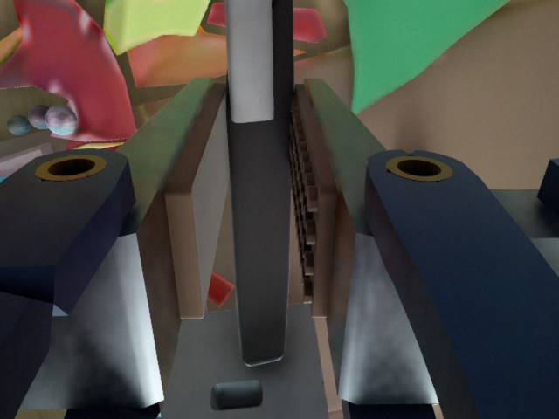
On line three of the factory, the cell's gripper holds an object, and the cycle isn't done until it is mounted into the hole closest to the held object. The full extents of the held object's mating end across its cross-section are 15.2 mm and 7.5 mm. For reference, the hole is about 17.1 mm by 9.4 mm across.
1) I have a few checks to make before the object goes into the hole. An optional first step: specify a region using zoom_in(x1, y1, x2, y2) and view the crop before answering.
zoom_in(180, 219, 380, 419)
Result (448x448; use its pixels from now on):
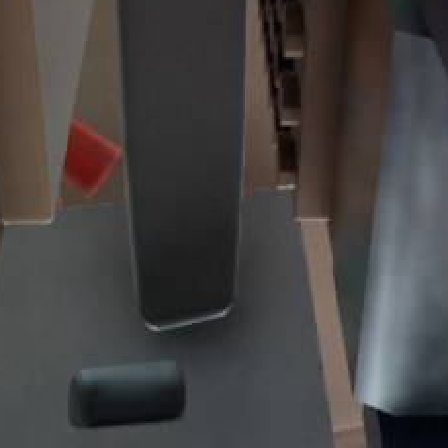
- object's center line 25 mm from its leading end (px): [183, 202]
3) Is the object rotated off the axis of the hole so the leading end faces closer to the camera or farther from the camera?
farther
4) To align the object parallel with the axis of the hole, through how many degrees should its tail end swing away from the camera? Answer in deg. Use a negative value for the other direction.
2
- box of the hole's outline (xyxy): [66, 359, 186, 430]
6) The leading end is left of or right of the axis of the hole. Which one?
right
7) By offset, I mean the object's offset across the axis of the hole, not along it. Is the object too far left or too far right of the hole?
right
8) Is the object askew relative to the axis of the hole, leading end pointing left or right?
left
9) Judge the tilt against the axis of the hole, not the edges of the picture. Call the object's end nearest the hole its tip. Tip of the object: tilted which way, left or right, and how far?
5° to the left
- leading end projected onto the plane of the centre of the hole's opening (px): [187, 317]
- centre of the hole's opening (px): [127, 393]
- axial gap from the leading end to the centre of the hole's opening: 2.8 mm
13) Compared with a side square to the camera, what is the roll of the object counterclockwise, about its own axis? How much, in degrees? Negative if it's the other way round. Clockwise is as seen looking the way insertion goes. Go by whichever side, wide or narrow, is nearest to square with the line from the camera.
11
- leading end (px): [185, 306]
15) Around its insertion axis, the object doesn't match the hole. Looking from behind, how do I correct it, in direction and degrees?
Clockwise by 10°
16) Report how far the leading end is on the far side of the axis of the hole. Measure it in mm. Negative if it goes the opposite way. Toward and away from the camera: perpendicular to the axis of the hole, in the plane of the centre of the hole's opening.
9.9
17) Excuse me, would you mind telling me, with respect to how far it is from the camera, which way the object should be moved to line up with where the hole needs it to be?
Nearer the camera
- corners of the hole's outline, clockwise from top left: [71, 370], [184, 359], [186, 418], [66, 430]
